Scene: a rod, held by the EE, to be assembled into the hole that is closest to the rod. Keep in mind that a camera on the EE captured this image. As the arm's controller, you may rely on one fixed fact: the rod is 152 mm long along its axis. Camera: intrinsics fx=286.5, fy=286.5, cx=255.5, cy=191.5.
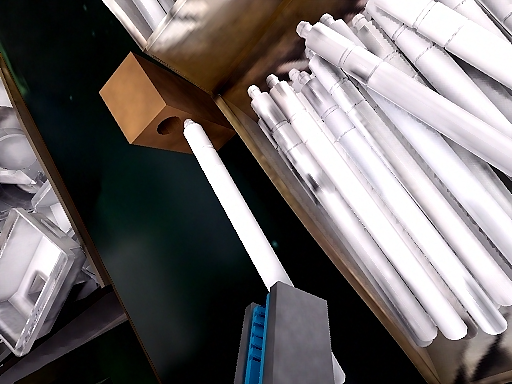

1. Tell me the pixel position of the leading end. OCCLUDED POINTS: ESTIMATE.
(188, 122)
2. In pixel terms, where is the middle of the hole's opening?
(169, 125)
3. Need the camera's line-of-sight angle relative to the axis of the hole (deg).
58°
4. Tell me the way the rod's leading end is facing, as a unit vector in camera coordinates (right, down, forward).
[-0.46, -0.74, 0.48]
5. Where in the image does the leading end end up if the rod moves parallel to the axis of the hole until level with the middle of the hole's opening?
(186, 120)
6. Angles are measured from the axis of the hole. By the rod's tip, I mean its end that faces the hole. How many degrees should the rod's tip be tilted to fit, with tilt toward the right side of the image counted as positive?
-4°
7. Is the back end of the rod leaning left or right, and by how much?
Left, 4°
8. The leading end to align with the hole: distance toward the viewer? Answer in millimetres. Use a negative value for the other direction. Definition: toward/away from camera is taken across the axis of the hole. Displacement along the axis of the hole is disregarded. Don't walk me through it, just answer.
4.9
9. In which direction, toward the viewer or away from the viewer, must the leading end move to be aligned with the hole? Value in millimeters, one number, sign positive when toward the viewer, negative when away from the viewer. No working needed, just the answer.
4.9
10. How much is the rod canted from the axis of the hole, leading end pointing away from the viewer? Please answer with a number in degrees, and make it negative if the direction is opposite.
16
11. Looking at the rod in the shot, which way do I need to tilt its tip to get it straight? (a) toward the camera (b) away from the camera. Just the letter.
a
